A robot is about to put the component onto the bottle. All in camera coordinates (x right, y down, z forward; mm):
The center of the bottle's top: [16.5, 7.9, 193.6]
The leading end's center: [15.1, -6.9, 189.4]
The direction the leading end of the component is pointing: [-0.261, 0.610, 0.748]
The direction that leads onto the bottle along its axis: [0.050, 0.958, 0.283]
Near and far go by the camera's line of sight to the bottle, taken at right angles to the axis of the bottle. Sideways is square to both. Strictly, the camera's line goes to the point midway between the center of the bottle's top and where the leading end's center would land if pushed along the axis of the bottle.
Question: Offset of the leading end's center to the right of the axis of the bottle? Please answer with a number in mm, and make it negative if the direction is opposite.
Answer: -1
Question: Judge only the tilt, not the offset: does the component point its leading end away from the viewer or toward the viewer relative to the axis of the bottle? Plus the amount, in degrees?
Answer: 34° away
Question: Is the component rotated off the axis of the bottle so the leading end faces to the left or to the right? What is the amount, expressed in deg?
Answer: 20° left
